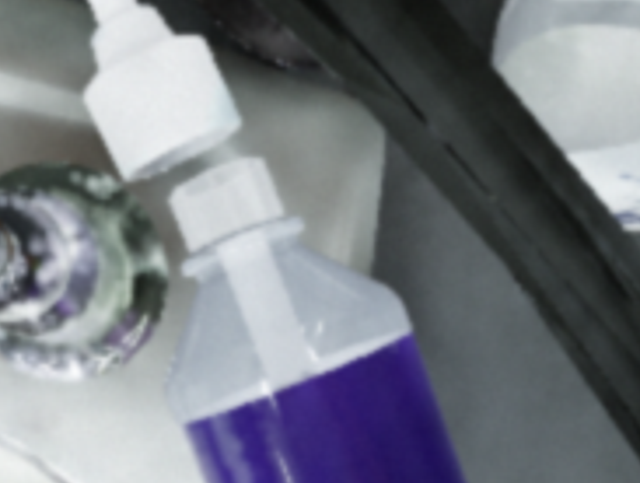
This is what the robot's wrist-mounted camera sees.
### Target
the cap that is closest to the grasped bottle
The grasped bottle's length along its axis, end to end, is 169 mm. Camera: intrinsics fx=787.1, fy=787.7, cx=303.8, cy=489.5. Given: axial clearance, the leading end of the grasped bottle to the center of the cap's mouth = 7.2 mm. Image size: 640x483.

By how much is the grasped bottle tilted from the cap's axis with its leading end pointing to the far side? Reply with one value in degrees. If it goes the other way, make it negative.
+6.1
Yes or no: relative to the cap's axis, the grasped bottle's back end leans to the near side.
yes
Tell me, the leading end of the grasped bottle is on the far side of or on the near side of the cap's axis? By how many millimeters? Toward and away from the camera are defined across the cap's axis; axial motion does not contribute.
Unclear from this view: somewhere between 16.0 mm to the near side and 3.0 mm to the far side. I'd look again from closer, or from another side.
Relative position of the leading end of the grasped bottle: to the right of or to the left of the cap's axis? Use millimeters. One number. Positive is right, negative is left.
+3.4
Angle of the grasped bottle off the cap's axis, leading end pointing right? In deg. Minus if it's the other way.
+3.2
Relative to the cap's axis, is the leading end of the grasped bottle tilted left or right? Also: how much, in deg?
right, 3.2°
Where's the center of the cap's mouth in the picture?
x=182, y=152
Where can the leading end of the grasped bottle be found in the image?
x=215, y=179
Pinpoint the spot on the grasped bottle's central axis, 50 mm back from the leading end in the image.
x=316, y=434
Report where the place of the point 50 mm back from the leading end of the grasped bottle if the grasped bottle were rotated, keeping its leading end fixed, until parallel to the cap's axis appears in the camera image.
x=327, y=424
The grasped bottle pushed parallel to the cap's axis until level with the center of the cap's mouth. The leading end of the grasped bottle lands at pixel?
x=197, y=140
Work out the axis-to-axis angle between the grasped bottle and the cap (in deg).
6.9°
